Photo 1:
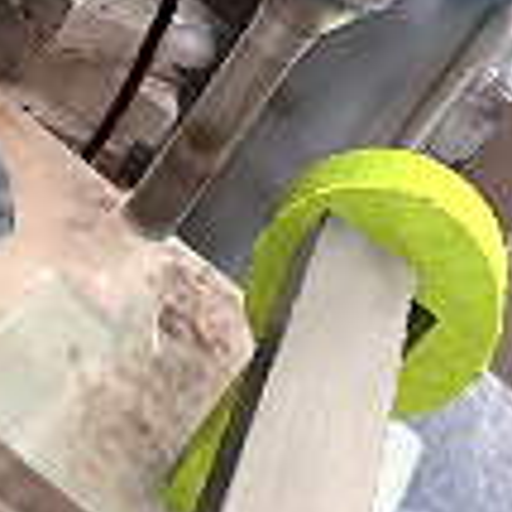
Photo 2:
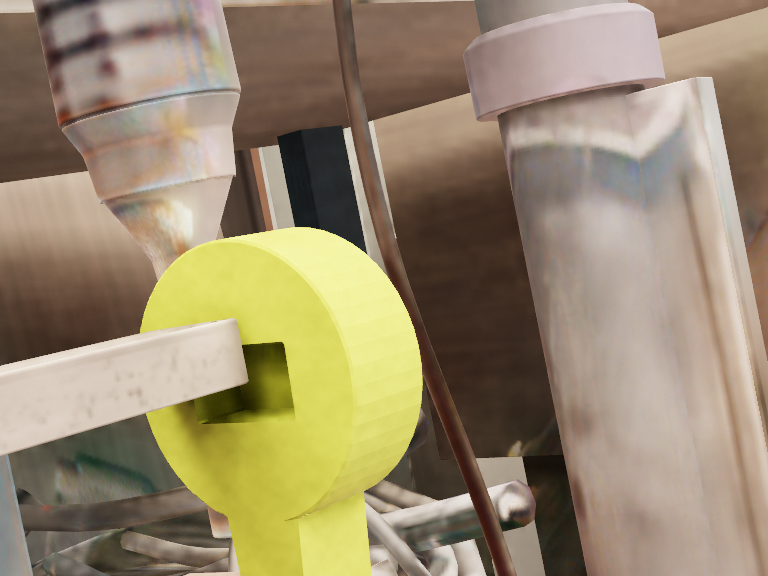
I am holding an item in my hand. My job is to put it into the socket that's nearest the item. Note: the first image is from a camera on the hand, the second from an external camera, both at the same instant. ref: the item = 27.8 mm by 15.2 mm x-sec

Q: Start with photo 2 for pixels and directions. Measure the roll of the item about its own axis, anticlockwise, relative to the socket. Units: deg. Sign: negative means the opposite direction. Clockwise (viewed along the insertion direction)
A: +3
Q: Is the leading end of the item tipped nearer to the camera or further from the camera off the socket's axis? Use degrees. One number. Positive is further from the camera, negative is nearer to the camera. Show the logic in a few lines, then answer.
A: If it were straight, the item would be seen about 45° from end-on
It's seen about 44° from end-on
Its rear end leans 45 - 44 = 1° nearer to the camera, so its leading end points further from the camera
Final answer: +1
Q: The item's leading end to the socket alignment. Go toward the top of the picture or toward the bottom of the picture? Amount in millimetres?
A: 8.6 mm down
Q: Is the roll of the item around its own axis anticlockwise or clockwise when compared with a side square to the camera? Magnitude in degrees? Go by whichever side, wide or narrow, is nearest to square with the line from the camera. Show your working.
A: Across its leading end, its midline runs from (192, 324) to (205, 388)
Square to the camera, that would run from (190, 324) to (207, 387)
So it's rolled about 5° clockwise
Final answer: 5° clockwise
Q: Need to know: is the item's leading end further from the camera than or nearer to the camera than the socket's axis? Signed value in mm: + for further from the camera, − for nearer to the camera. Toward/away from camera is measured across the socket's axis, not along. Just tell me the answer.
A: +9.9
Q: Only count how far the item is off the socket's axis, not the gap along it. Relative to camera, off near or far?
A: Far
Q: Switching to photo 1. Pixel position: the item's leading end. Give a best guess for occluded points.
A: (354, 260)
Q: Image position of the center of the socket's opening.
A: (371, 306)
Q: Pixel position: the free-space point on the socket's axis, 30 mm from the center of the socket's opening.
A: (355, 364)
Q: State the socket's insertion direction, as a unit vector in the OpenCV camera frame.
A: [0.15, -0.36, 0.92]
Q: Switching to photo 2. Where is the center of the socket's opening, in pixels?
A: (239, 384)
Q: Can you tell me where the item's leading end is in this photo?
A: (198, 356)
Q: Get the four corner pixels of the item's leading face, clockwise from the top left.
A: (150, 330), (236, 317), (249, 382), (162, 393)
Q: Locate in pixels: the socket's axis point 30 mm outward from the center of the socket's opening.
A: (144, 411)
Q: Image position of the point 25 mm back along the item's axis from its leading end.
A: (121, 376)
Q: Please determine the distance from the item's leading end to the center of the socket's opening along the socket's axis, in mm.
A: 0.3
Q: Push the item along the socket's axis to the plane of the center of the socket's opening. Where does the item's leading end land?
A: (199, 356)
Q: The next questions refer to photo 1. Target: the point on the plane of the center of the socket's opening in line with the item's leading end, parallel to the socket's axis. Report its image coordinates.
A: (355, 260)
